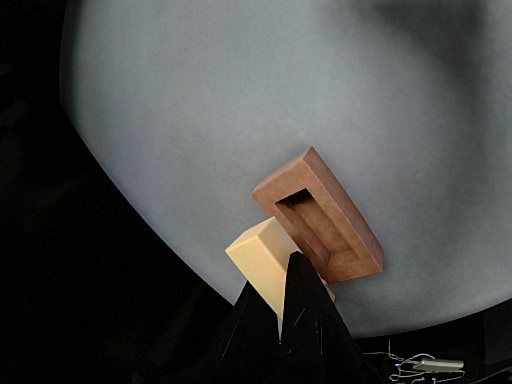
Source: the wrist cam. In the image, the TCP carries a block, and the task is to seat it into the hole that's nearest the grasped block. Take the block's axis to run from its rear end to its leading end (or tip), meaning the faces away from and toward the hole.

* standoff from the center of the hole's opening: 29.6 mm
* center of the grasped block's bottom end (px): [291, 265]
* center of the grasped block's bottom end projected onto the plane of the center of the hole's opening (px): [308, 230]
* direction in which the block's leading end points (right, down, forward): [0.43, -0.31, 0.85]
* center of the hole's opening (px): [319, 233]
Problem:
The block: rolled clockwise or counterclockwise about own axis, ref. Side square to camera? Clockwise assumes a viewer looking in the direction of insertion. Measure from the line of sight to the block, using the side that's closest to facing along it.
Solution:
clockwise
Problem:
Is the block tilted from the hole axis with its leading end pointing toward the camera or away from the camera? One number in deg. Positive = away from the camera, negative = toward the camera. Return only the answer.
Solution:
13.9
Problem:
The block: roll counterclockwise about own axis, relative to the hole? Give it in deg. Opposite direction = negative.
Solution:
1.3
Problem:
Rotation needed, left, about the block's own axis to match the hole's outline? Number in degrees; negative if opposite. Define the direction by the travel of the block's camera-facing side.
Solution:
-1.3
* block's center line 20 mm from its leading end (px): [278, 288]
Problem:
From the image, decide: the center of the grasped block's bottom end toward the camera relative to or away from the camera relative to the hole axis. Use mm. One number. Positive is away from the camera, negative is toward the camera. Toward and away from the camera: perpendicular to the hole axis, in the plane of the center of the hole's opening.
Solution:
2.0
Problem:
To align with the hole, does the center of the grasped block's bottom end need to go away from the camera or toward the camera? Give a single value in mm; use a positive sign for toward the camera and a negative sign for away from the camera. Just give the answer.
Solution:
2.0
